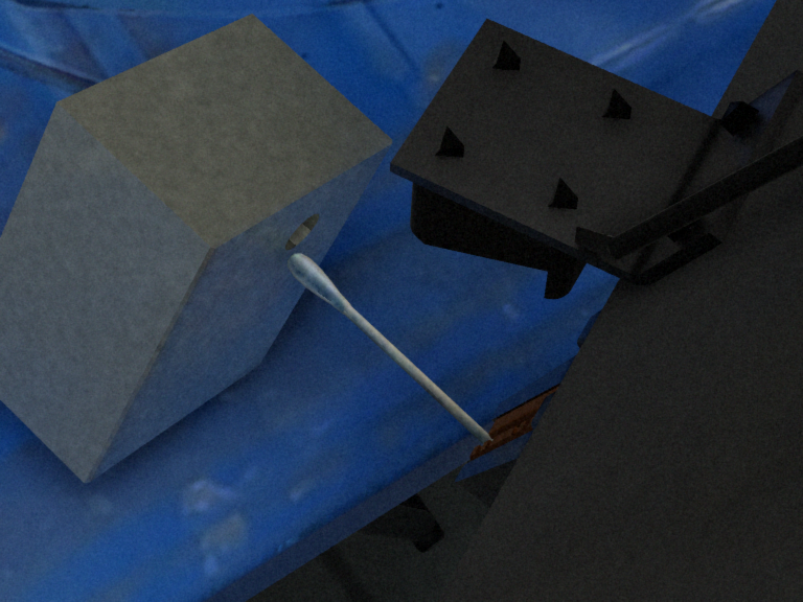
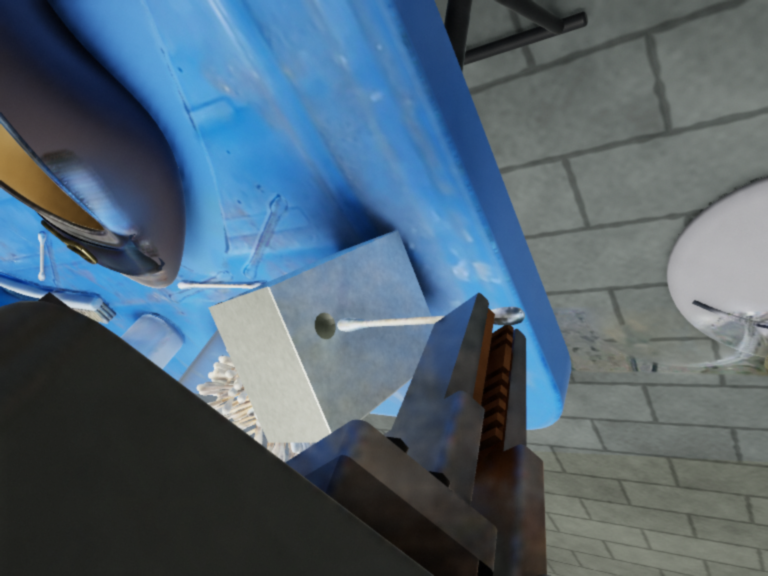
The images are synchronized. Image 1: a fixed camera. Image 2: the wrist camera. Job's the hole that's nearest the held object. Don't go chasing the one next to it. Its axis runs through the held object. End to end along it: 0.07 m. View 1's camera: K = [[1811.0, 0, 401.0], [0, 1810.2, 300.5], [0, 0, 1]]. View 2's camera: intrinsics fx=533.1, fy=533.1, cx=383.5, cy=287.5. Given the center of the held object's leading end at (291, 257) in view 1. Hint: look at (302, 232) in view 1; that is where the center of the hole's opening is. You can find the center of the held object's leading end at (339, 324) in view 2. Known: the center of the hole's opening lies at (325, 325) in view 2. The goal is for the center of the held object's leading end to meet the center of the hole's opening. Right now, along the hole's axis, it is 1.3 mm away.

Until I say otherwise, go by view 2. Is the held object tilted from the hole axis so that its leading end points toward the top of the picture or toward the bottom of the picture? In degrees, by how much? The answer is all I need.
Up, 6 degrees
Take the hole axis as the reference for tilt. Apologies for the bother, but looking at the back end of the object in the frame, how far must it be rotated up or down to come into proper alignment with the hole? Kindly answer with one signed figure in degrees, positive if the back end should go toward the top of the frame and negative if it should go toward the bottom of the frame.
+6°
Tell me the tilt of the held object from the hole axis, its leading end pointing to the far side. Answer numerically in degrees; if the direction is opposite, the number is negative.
4
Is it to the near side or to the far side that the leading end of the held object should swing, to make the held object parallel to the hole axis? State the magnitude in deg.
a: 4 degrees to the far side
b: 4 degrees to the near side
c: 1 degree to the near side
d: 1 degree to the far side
b
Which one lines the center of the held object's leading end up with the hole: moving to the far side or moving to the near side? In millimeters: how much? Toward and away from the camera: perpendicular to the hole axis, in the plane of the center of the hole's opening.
Near side, 5 mm
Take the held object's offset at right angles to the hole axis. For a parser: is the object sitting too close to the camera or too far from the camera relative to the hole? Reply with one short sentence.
It is too far from the camera.
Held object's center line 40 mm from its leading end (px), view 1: (444, 399)
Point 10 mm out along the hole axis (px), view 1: (340, 268)
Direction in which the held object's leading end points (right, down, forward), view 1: [-0.70, -0.64, 0.31]
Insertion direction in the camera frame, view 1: [-0.72, -0.67, 0.19]
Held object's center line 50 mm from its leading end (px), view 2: (456, 318)
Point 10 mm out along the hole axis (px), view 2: (345, 321)
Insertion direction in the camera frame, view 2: [-0.71, 0.20, 0.68]
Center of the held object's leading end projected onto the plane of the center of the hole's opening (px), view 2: (337, 325)
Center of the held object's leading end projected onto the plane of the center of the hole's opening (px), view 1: (286, 252)
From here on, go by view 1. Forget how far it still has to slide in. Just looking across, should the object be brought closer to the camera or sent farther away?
closer
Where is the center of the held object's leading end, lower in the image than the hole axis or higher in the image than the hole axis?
Lower
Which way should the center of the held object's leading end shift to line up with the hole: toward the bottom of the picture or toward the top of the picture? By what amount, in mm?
Up, 5 mm
